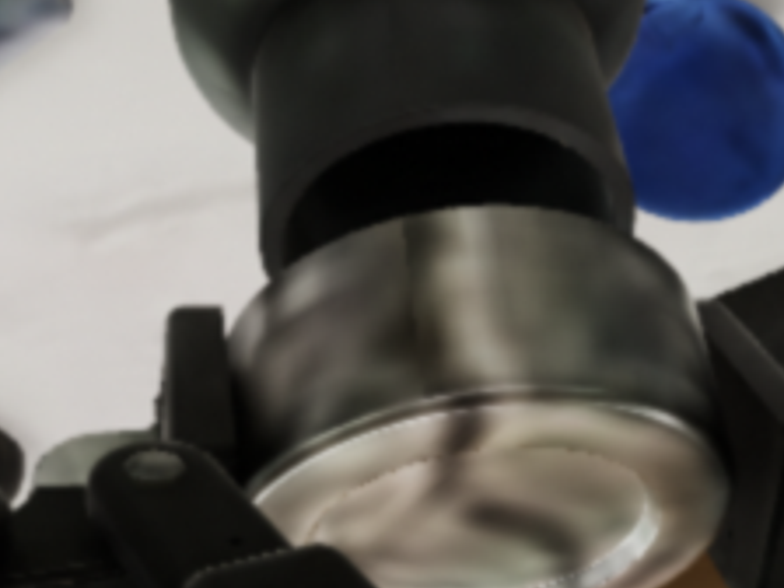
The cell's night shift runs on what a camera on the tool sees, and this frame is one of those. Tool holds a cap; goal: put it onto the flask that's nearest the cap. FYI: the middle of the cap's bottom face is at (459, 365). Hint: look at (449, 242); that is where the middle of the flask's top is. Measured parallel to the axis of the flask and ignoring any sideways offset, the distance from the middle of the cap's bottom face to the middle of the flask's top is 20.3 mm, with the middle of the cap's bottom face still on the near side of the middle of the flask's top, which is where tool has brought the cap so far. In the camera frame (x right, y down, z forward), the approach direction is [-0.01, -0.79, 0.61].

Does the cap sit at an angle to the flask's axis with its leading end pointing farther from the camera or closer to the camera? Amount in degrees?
farther, 0.7 degrees
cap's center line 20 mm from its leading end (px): (480, 515)
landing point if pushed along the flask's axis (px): (440, 232)
